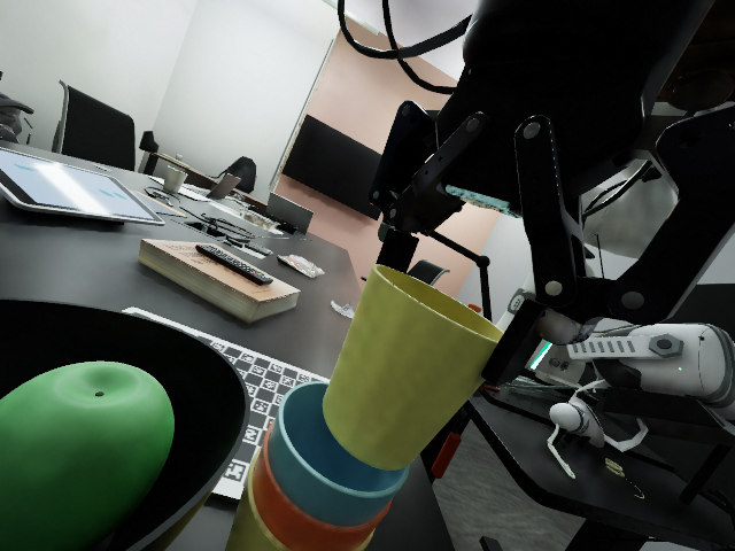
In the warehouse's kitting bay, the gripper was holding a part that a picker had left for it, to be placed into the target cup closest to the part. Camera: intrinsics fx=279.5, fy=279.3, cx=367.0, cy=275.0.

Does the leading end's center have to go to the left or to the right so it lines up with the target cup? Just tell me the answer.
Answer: Left

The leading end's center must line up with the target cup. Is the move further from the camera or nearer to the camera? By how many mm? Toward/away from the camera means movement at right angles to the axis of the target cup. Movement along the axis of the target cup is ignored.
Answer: 4.0 mm nearer

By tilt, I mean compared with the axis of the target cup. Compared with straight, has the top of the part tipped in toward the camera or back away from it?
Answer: It has tipped 2 degrees in toward the camera.

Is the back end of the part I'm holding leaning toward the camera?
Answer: Yes.

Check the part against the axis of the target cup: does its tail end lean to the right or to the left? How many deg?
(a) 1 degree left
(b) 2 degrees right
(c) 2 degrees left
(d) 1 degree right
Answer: b

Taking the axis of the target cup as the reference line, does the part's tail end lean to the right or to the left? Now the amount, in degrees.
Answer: 2 degrees right

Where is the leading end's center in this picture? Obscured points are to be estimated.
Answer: (368, 423)

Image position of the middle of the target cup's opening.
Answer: (346, 427)

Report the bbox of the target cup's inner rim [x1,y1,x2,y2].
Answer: [283, 383, 405, 491]

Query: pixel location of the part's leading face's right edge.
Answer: (413, 454)

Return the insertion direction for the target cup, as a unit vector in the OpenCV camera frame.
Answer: [-0.43, 0.89, 0.13]

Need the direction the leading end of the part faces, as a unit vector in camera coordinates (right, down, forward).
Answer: [-0.45, 0.87, 0.17]

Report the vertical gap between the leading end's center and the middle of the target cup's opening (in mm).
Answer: 6.6

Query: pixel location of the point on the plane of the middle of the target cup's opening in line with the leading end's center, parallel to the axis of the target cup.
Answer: (363, 432)
